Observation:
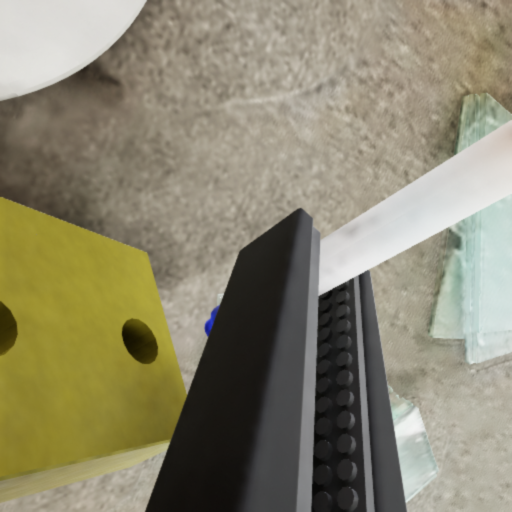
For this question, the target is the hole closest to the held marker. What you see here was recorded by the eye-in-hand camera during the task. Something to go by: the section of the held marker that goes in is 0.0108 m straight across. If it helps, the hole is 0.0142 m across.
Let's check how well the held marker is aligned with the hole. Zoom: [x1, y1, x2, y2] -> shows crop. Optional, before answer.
[90, 270, 260, 440]
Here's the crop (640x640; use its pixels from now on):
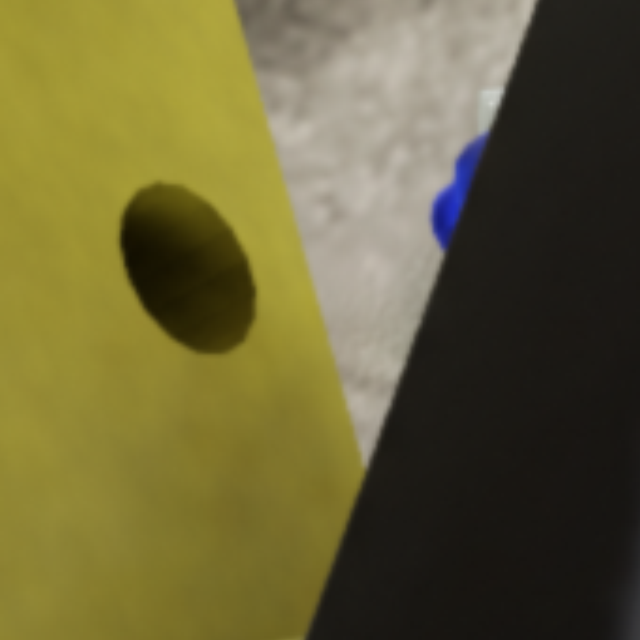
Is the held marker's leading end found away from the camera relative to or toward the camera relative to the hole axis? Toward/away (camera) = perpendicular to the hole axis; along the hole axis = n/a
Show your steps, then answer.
Leading end at (464, 226), hole at (190, 266)
Gap along the axis ≈ 19.6 mm
Pushed straight in, it lands at (270, 334)
Its miss has a component of 38.6 px away from the camera
Scale that way ≈ 7.81 px/mm
Offset = 38.6 / 7.81 = 4.9 mm
Answer: away
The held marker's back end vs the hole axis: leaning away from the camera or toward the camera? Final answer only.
toward
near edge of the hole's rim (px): (135, 294)
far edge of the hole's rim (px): (240, 241)
